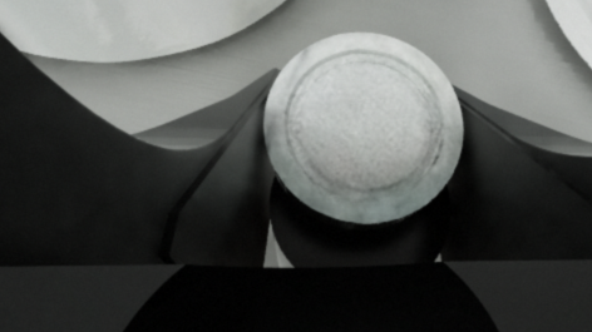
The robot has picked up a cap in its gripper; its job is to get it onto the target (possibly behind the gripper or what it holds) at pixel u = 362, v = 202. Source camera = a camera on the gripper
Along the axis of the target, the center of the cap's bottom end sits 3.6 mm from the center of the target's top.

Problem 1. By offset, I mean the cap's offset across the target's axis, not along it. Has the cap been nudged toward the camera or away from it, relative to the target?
Away from it
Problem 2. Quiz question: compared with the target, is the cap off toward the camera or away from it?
Away from it
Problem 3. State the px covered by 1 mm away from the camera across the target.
4.3
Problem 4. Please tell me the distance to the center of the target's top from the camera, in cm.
10.8 cm
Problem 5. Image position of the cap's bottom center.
(360, 139)
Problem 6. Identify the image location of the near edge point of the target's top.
(334, 293)
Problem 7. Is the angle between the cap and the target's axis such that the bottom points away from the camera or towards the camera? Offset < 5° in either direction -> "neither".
away
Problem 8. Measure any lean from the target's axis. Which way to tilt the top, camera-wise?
Away from the camera.
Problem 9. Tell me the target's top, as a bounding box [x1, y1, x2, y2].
[269, 121, 451, 296]
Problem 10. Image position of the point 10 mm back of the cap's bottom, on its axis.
(364, 126)
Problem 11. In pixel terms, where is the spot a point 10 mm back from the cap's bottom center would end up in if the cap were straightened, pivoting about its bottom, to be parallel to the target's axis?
(366, 119)
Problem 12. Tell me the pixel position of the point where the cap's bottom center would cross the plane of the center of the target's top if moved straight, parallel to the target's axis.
(358, 146)
